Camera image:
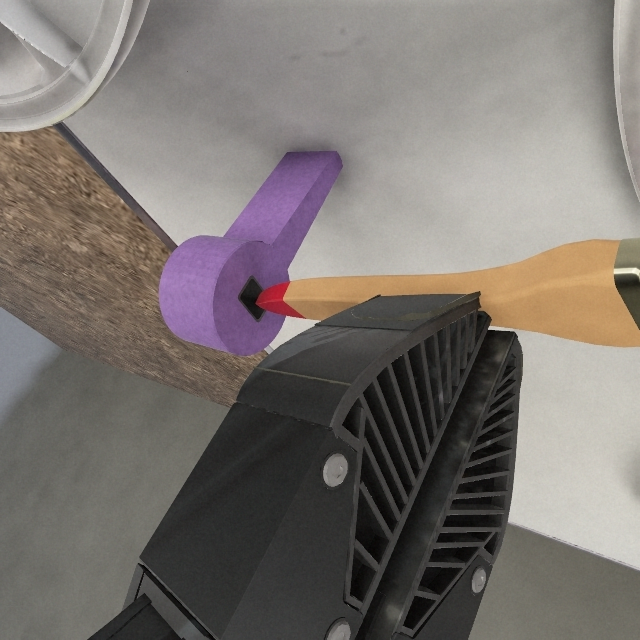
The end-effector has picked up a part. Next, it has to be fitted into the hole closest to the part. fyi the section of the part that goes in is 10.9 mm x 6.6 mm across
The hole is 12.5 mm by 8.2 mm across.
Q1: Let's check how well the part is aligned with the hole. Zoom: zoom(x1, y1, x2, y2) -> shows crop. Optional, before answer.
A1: zoom(210, 240, 380, 410)
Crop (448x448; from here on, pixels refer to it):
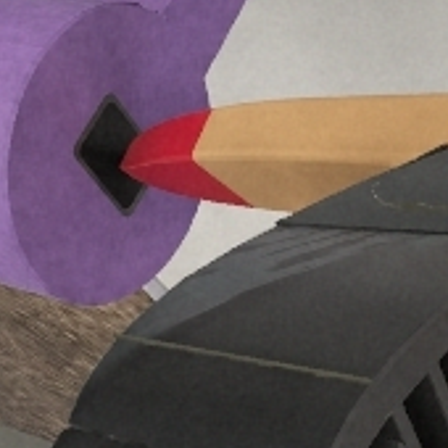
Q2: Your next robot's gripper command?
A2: Swing the part's tail end 6° toward the bottom of the picture and 16° further from the camera, pivoting on its leading end. Turn it 6° clockwise, as seen from its tail end. Then push it straight in.
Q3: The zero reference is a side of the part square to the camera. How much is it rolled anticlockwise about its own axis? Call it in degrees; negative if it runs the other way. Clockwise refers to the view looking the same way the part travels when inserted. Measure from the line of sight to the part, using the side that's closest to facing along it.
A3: -32
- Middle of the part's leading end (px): (134, 160)
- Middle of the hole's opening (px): (119, 156)
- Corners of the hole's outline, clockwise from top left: (111, 98), (158, 160), (126, 212), (76, 152)
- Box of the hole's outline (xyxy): [76, 98, 158, 212]
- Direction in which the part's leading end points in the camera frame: [-0.66, -0.02, 0.75]
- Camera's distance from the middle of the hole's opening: 15.9 cm
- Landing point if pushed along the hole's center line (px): (118, 157)
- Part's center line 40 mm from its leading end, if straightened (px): (426, 215)
